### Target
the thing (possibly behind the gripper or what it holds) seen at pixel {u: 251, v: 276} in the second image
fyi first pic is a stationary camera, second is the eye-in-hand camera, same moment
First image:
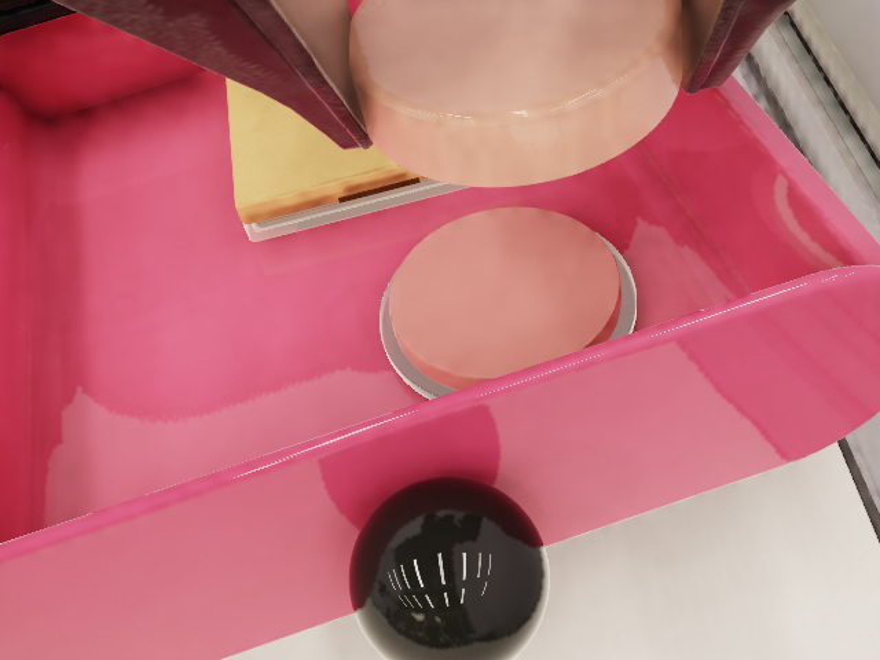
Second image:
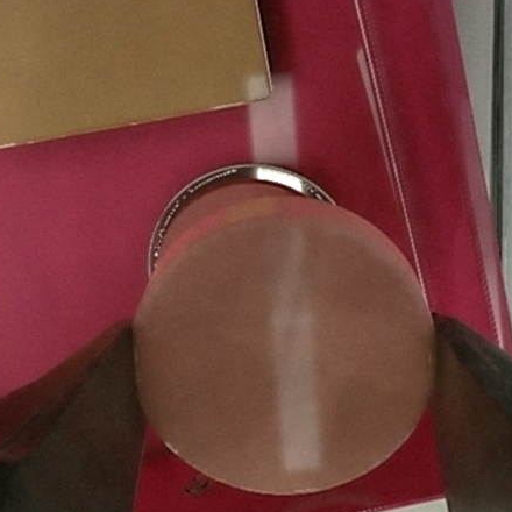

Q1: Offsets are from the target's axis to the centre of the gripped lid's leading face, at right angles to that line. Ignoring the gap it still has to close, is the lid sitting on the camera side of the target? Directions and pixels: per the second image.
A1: Yes
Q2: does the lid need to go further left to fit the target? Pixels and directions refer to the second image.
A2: yes
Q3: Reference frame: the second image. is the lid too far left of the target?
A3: no
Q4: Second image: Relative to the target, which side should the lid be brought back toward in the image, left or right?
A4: Left
